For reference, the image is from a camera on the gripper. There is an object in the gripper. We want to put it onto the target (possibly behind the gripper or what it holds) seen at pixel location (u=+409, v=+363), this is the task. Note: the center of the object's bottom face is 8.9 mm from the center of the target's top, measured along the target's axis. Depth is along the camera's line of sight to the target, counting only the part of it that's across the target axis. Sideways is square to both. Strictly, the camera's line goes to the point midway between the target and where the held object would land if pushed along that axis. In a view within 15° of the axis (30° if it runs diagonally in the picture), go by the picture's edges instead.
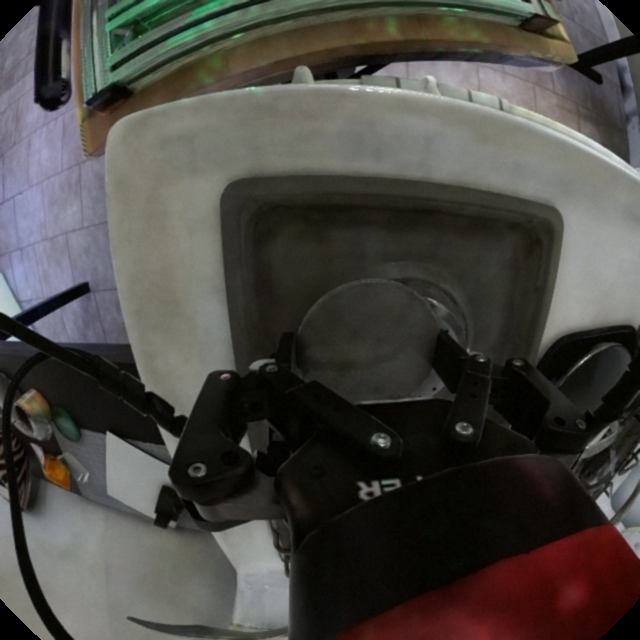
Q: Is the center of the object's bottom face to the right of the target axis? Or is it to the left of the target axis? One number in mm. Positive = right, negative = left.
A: -19
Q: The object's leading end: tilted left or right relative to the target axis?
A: Left
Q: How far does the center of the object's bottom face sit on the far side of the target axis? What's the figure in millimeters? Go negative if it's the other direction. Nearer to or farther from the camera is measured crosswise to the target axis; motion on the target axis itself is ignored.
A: -26
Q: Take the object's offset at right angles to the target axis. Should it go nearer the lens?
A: No
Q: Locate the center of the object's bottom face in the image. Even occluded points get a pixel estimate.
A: (369, 350)
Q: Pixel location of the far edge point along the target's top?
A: (424, 400)
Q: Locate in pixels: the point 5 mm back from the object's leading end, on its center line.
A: (371, 354)
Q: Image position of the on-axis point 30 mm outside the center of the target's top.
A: (424, 391)
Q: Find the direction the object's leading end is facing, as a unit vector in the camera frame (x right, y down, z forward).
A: [-0.04, -0.36, 0.93]
